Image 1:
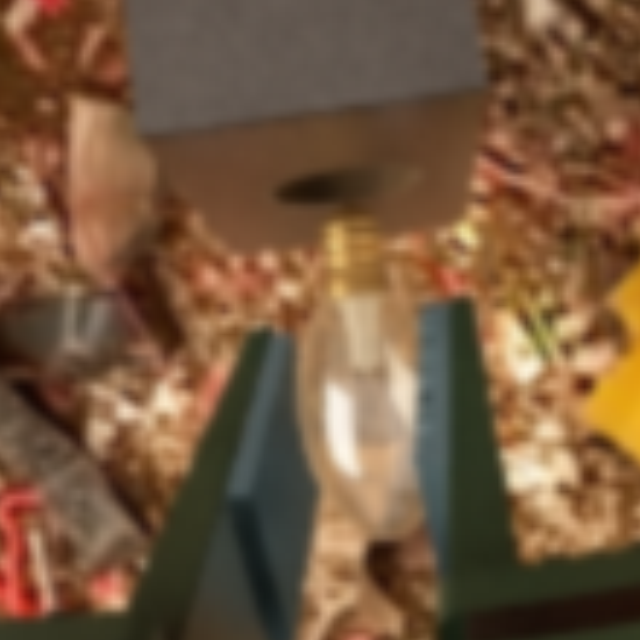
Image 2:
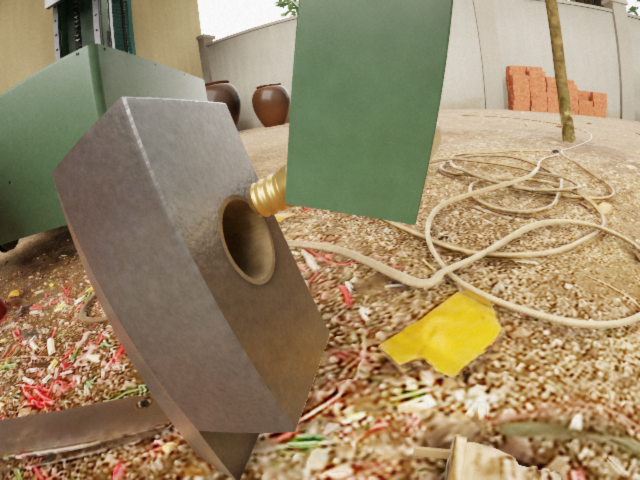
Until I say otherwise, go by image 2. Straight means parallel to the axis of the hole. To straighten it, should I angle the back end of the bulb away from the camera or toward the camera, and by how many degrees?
Away from the camera, 1.5 degrees

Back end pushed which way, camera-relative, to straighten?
Away from the camera.

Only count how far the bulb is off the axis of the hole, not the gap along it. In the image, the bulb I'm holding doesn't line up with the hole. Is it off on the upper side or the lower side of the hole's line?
upper

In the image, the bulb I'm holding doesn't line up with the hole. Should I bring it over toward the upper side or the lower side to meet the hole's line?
lower

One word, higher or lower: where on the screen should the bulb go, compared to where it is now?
lower
